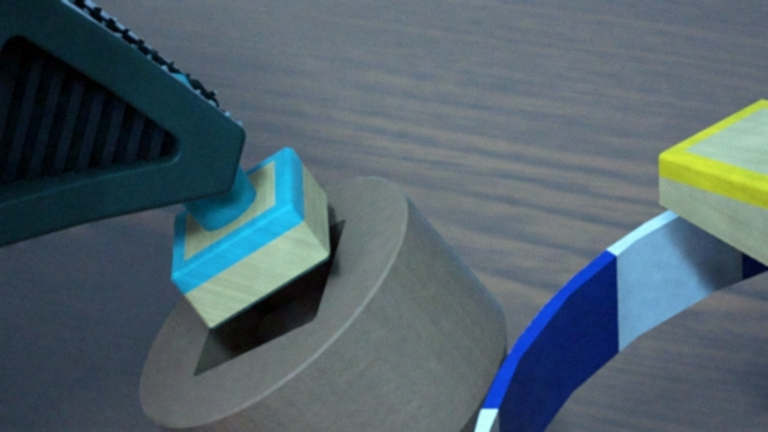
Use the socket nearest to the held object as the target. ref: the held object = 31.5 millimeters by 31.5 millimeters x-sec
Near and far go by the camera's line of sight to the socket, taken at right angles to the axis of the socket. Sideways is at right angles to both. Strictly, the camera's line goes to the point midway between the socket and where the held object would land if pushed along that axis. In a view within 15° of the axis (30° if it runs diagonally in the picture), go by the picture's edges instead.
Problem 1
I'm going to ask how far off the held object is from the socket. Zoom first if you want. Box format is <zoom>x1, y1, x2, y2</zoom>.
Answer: <zoom>110, 122, 420, 432</zoom>
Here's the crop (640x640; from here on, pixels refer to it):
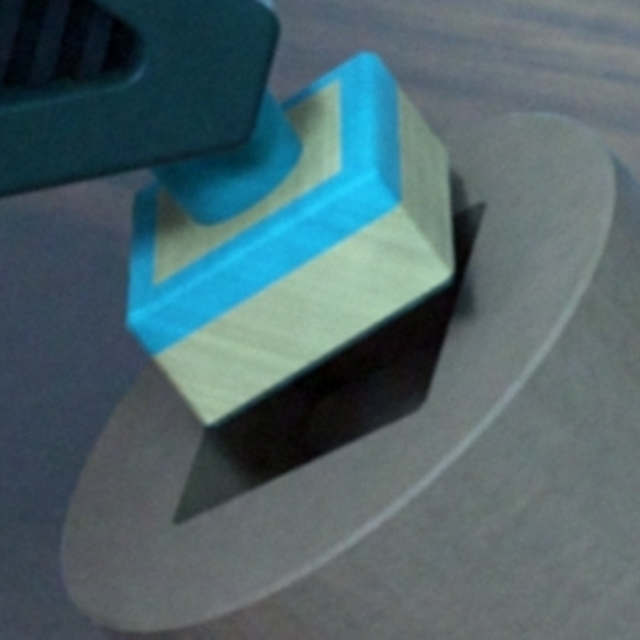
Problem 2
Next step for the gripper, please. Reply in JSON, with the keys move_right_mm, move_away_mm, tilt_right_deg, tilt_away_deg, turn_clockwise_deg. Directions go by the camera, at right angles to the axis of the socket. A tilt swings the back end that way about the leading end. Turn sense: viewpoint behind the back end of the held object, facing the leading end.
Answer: {"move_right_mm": -5.1, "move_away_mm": 5.5, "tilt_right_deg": -5, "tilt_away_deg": -2, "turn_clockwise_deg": 18}
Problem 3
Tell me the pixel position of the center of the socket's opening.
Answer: [330, 362]
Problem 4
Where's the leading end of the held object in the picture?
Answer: [332, 293]
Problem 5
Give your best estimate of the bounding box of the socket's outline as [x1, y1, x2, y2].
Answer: [169, 197, 488, 529]
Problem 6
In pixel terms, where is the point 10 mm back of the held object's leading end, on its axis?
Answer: [278, 222]
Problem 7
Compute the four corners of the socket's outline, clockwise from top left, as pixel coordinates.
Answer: [243, 319], [488, 197], [423, 408], [169, 529]
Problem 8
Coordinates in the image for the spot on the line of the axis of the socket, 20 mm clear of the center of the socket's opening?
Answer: [213, 234]
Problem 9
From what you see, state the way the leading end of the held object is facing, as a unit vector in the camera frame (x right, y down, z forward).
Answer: [0.55, 0.75, 0.38]
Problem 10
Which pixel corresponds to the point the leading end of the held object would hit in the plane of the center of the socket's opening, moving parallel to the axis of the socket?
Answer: [379, 345]
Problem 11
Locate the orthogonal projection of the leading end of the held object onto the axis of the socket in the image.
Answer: [282, 310]
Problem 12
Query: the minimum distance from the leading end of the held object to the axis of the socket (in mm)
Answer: 7.5
